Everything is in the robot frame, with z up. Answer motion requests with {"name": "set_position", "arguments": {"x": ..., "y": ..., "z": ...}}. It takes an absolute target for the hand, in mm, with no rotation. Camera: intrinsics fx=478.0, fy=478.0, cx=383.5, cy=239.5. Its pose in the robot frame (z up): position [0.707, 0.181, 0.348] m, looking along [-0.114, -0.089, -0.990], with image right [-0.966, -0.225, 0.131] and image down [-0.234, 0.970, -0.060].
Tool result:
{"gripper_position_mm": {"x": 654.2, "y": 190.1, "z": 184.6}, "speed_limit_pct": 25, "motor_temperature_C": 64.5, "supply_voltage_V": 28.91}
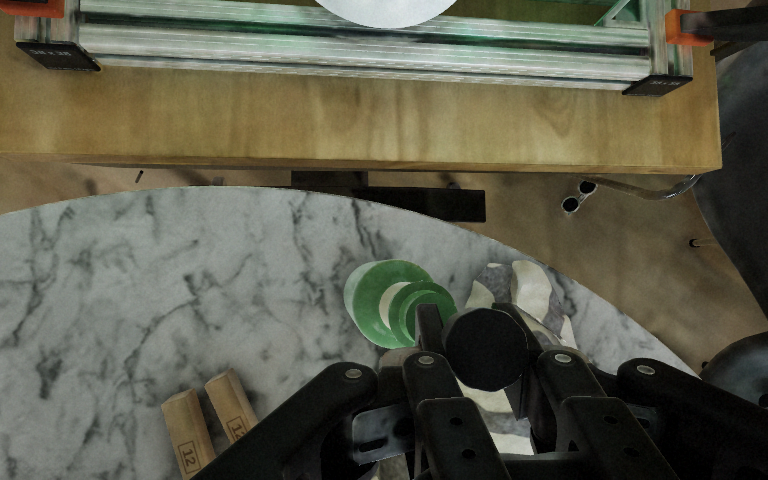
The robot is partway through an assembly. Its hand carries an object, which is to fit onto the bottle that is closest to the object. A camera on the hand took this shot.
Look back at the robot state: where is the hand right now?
{"x": 654.2, "y": 190.1, "z": 184.6}
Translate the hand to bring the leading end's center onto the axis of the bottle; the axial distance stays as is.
{"name": "set_position", "arguments": {"x": 660.5, "y": 187.6, "z": 184.6}}
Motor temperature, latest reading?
64.5 C
